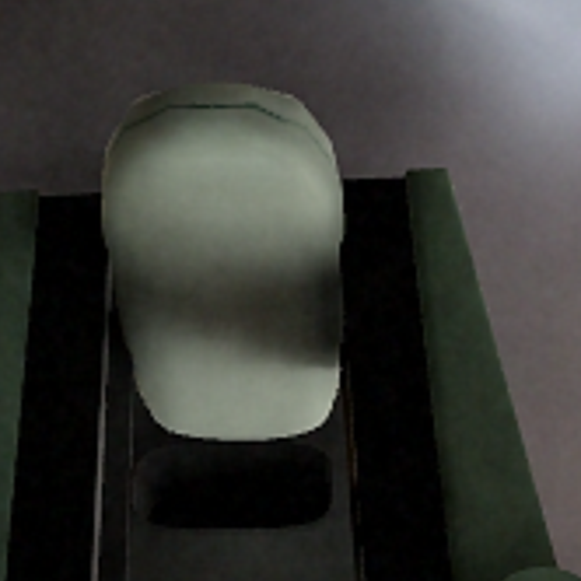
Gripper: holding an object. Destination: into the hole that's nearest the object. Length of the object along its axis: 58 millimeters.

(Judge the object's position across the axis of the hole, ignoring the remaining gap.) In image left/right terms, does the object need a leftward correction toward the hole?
Yes
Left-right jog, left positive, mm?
2 mm
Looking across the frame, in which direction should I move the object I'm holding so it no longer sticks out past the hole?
To the left.
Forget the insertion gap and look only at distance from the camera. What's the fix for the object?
Move it toward the camera.
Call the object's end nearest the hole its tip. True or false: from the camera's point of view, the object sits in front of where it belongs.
False
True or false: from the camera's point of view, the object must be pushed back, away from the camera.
False
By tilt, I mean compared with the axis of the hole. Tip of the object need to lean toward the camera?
Yes
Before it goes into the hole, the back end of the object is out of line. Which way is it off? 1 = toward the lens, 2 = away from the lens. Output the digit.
1
